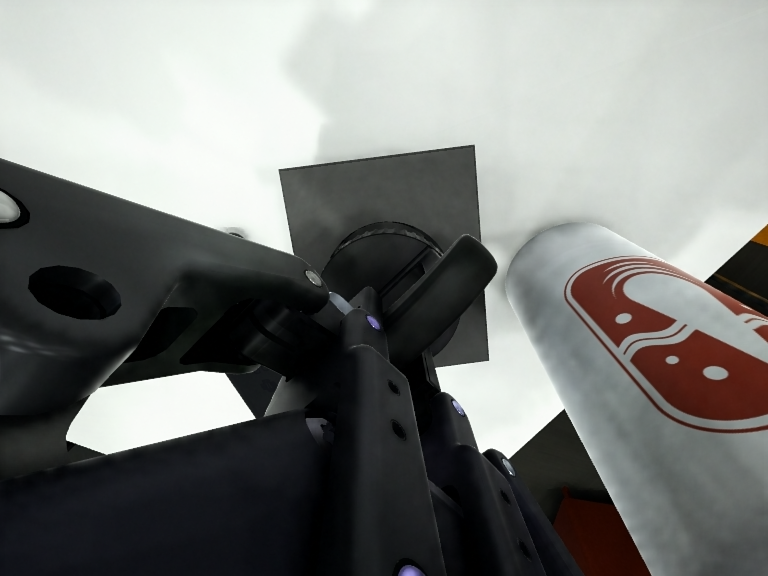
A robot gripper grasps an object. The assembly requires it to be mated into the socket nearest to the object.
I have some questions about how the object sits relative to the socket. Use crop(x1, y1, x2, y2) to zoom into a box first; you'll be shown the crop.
crop(290, 190, 500, 400)
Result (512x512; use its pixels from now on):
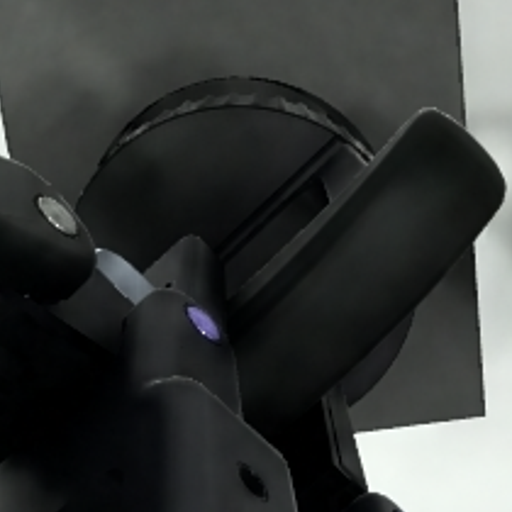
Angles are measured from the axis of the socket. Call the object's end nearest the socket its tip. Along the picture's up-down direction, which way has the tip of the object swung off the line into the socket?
Upward
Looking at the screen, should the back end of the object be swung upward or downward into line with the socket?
upward
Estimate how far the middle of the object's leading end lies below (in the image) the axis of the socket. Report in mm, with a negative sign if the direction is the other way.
0.8
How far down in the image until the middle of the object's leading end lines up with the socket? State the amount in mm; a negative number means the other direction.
-0.8
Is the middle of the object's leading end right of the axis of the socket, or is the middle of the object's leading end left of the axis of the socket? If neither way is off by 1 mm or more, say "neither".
neither
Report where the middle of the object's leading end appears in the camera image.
(242, 249)
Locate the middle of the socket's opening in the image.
(240, 236)
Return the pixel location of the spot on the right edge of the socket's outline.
(396, 235)
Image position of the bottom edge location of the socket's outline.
(239, 385)
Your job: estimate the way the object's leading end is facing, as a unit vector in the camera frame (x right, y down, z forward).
[0.05, -0.30, 0.95]
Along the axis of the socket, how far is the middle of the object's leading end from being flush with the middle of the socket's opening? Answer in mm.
Can't tell exactly when looking along the axis: probably 0 to 13 mm. A side view would settle it.
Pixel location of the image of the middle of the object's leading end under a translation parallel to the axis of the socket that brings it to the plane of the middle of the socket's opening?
(239, 240)
